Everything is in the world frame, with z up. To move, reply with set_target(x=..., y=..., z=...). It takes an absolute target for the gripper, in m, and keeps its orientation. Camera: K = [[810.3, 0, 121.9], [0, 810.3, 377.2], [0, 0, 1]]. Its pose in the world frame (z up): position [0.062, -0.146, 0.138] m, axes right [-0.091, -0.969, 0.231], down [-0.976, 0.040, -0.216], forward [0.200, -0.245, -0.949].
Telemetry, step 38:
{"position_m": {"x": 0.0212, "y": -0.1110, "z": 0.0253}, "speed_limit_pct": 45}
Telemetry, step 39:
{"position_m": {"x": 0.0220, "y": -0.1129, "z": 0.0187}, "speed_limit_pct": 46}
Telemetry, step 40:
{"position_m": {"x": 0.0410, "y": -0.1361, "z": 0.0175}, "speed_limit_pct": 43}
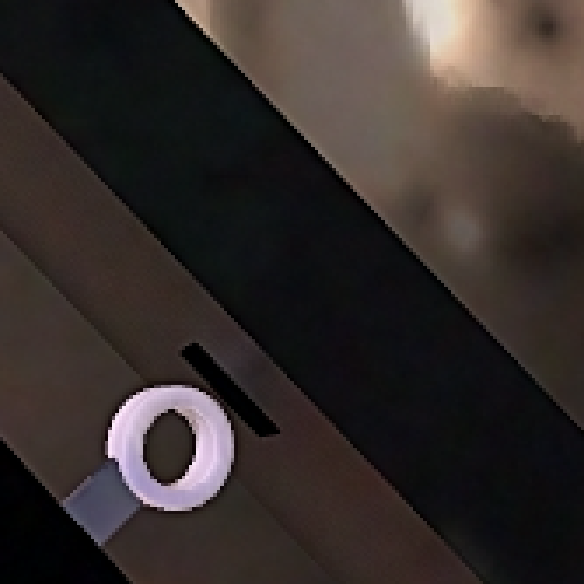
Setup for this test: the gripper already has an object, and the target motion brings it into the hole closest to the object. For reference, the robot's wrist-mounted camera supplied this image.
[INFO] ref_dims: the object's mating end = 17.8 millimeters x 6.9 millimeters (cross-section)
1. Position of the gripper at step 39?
{"x": 0.0220, "y": -0.1129, "z": 0.0187}
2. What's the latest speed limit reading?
43%
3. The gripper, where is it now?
{"x": 0.0410, "y": -0.1361, "z": 0.0175}
